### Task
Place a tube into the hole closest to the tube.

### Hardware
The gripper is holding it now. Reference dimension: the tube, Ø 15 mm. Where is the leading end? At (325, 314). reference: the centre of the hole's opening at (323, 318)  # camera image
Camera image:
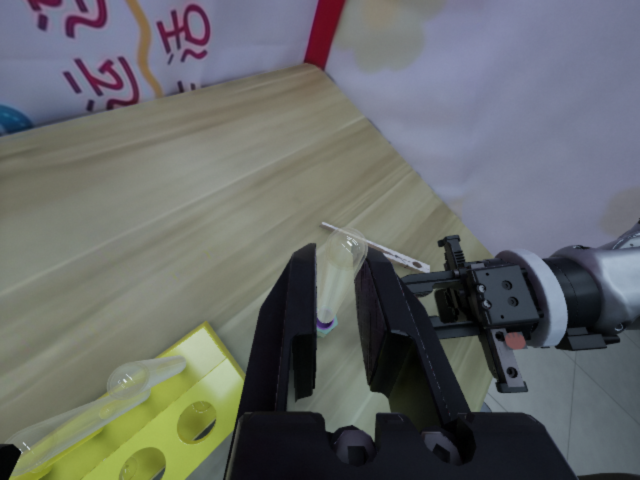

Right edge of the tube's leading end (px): (334, 314)
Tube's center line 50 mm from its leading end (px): (329, 302)
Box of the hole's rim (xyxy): [314, 309, 332, 328]
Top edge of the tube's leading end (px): (325, 304)
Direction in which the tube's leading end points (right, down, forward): [-0.03, 0.42, 0.91]
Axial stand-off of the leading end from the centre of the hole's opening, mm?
Unclear from nearly end-on: roughly 14 to 39 mm. A look from the side would help.
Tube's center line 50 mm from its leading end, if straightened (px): (329, 304)
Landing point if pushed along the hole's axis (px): (324, 316)
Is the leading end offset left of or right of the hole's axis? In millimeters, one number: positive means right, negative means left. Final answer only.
0.5
